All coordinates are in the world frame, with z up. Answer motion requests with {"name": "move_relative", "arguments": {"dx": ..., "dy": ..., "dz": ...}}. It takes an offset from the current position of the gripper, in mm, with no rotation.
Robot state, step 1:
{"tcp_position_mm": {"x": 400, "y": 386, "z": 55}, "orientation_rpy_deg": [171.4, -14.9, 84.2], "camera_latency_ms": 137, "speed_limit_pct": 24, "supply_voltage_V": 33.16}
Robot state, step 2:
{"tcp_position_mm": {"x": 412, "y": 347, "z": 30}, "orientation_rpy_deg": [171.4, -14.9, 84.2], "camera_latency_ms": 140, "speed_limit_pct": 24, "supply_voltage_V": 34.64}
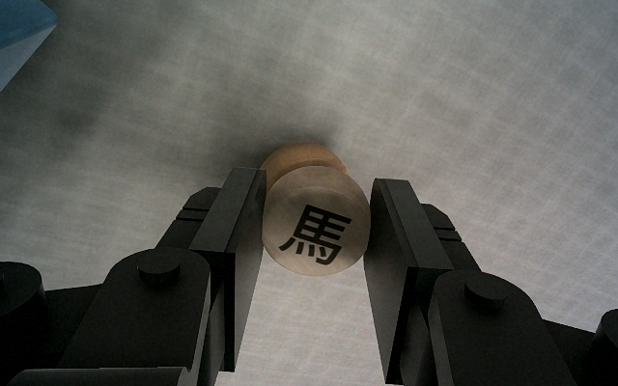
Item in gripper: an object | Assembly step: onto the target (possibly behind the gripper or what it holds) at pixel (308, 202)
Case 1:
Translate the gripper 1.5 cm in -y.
{"name": "move_relative", "arguments": {"dx": 0, "dy": -15, "dz": 0}}
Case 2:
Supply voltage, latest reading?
34.64 V
